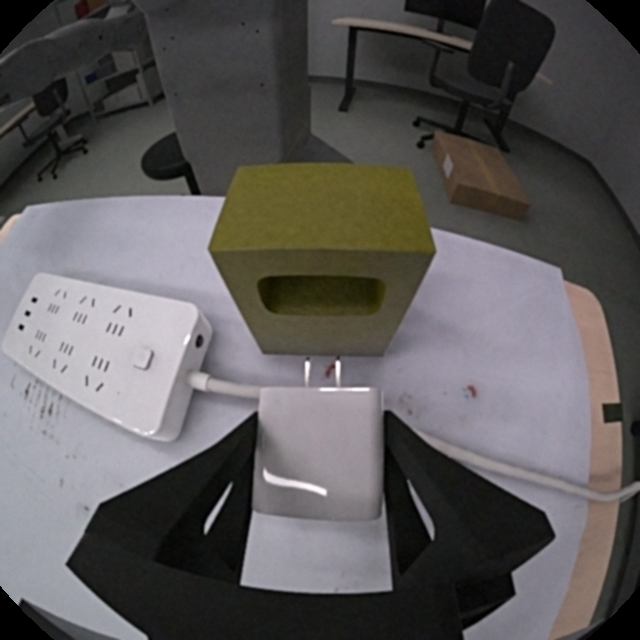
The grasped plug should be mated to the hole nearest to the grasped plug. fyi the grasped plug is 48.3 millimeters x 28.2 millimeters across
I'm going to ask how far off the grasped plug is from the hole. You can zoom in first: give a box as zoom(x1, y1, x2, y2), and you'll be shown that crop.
zoom(120, 210, 490, 580)
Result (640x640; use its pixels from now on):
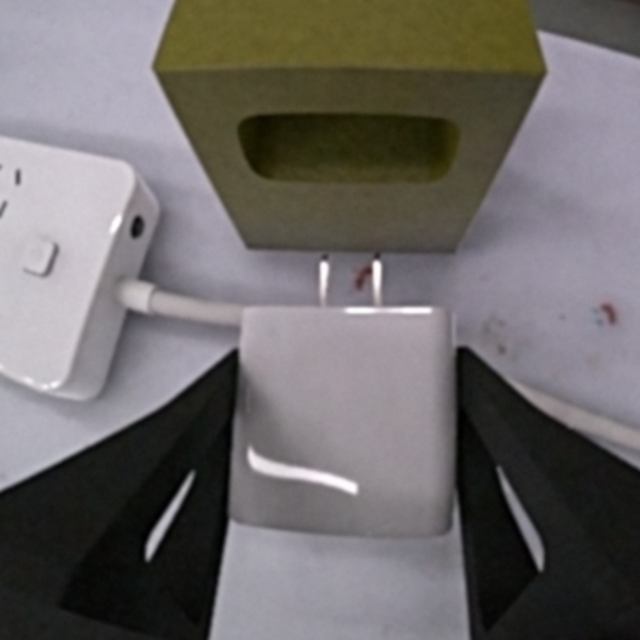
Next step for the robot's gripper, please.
Roll the grasped plug 8° clockwise, as seen from its back end. Shift the grasped plug 1.7 mm left and 14.1 mm to the near side. Then push it straight in.
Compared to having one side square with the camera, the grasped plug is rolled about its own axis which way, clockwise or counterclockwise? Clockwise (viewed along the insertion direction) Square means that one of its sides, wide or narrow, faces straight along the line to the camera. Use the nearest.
Counterclockwise
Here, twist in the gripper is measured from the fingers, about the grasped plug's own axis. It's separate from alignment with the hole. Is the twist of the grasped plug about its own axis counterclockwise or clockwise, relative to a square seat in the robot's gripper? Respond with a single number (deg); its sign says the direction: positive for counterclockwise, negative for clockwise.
+9
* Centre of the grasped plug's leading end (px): (352, 255)
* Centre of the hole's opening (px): (348, 152)
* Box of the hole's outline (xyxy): [237, 112, 460, 183]
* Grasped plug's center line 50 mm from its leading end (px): (345, 463)
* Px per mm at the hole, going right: 4.2
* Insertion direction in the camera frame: [0.03, -0.89, 0.46]
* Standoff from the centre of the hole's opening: 20.8 mm
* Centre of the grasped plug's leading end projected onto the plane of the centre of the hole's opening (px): (354, 180)
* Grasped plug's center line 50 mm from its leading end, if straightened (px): (347, 464)
